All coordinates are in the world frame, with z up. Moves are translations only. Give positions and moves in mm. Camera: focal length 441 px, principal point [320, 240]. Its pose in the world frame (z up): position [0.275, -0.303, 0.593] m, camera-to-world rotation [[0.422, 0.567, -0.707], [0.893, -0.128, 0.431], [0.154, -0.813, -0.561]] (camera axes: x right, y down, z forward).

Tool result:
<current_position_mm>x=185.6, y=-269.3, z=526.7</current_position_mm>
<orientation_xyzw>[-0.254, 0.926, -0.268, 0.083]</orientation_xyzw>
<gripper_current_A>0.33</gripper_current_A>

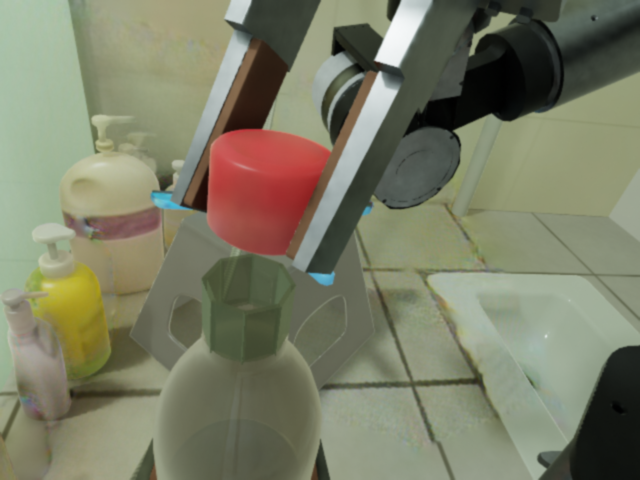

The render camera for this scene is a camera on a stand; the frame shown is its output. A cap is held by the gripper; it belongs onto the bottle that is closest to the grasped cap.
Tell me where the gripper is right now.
x=185.6, y=-269.3, z=526.7
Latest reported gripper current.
0.33 A
